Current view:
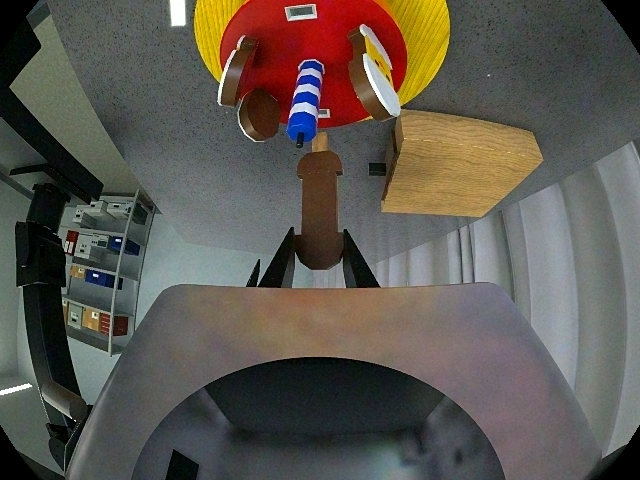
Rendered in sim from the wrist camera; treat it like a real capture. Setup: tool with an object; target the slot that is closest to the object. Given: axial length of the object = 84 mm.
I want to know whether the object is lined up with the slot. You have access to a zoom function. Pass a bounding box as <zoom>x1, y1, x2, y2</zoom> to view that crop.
<zoom>260, 90, 360, 190</zoom>
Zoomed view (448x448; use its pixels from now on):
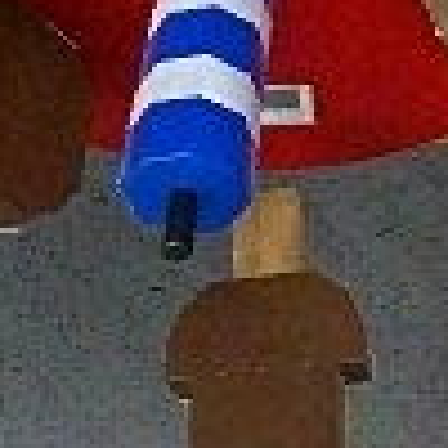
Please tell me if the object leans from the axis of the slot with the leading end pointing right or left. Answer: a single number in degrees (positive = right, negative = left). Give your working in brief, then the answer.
Leading end at (269, 191)
30 mm back along its center line: (269, 383)
If it were straight, that would be at (254, 369)
The difference has a component of 15.8 px right
At about 7.86 px/mm, that's 15.8 / 7.86 = 2.0 mm
Its rear end leans asin(2.0 / 30) = 4° that way, so its leading end points left
Final answer: -4
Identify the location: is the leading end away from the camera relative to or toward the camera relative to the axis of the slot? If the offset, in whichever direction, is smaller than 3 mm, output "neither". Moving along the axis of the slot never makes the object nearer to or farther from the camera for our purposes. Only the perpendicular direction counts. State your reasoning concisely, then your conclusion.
Leading end at (269, 191), slot at (264, 106)
Gap along the axis ≈ 15.0 mm
Pushed straight in, it lands at (275, 117)
Its miss has a component of 10.5 px away from the camera
Scale that way ≈ 4.69 px/mm
Offset = 10.5 / 4.69 = 2.2 mm
Final answer: neither
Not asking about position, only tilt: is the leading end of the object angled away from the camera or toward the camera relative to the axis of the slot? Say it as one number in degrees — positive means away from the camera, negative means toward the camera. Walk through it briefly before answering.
Leading end at (269, 191)
30 mm back along its center line: (269, 383)
If it were straight, that would be at (254, 369)
The difference has a component of 14.2 px away from the camera
At about 4.11 px/mm, that's 14.2 / 4.11 = 3.5 mm
Its rear end leans asin(3.5 / 30) = 7° that way, so its leading end points toward the camera
Final answer: -7
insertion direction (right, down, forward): [0.06, -0.95, 0.29]
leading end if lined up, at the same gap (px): (257, 180)
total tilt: 8°
